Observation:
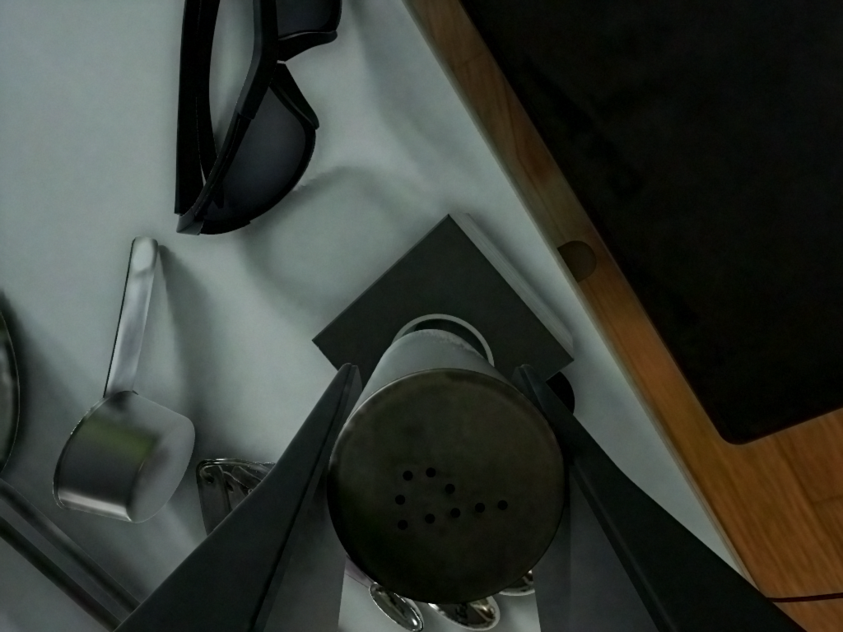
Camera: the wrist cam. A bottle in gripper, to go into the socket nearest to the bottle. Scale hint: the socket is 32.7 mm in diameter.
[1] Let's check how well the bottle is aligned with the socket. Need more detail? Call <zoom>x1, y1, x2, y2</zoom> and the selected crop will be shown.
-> <zoom>60, 122, 570, 632</zoom>
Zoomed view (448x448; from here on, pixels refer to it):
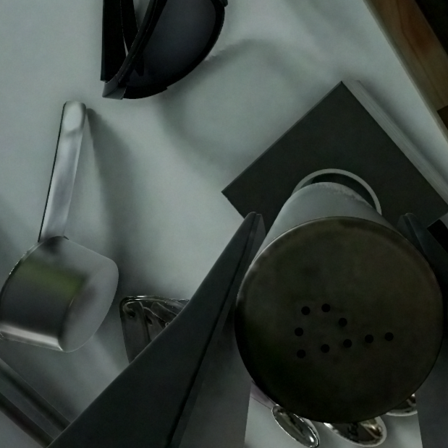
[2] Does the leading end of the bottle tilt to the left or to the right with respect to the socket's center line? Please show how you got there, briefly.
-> Leading end at (326, 232)
50 mm back along its center line: (332, 272)
If it were straight, that would be at (272, 304)
The difference has a component of 57.3 px to the right
At about 4.5 px/mm, that's 57.3 / 4.5 = 12.7 mm
Its back end leans asin(12.7 / 50) = 15° that way, so its leading end points to the left
So: Left
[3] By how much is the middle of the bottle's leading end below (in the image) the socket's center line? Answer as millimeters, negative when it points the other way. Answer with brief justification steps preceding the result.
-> Leading end at (326, 232), socket at (333, 215)
Gap along the axis ≈ 25.2 mm
Pushed straight in, it lands at (341, 210)
Its miss has a component of 5.6 px toward the top of the picture
Scale that way ≈ 2.59 px/mm
Offset = 5.6 / 2.59 = 2.2 mm
So: -2.2
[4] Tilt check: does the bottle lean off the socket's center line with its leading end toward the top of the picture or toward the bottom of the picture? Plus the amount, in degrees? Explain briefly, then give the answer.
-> Leading end at (326, 232)
50 mm back along its center line: (332, 272)
If it were straight, that would be at (272, 304)
The difference has a component of 33.4 px toward the top of the picture
At about 4.33 px/mm, that's 33.4 / 4.33 = 7.7 mm
Its back end leans asin(7.7 / 50) = 9° that way, so its leading end points toward the bottom of the picture
So: 9° down
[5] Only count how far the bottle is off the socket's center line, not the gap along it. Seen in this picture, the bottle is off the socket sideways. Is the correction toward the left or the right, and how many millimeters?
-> Toward the left, 3.0 mm
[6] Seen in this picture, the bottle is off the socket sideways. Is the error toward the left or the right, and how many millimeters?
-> Toward the right, 3.0 mm
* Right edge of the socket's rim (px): (377, 219)
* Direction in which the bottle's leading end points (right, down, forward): [-0.01, -0.04, 1.00]
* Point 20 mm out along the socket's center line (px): (320, 232)
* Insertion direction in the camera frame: [0.25, -0.19, 0.95]
